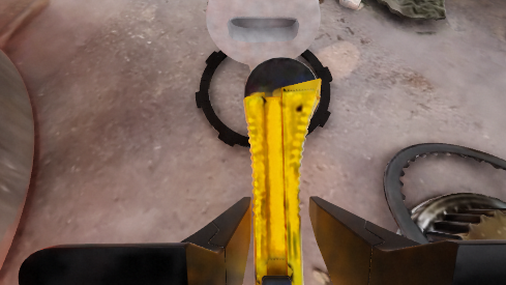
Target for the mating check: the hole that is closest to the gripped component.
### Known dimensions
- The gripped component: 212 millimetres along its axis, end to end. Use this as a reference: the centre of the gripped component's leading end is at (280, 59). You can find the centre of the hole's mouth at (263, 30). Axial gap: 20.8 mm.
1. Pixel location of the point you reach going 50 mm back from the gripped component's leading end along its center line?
(282, 144)

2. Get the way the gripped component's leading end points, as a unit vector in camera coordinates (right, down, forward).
[-0.01, -0.99, 0.16]

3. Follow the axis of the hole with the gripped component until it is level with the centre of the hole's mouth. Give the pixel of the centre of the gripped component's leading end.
(279, 32)

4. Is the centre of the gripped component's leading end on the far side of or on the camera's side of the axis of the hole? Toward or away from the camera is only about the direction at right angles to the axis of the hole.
Far side

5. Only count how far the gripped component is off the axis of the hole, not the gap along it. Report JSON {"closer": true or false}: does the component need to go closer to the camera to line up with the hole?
{"closer": true}

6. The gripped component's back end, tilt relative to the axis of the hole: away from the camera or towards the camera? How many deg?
Away, 10°

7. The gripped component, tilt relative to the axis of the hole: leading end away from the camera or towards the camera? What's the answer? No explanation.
Towards
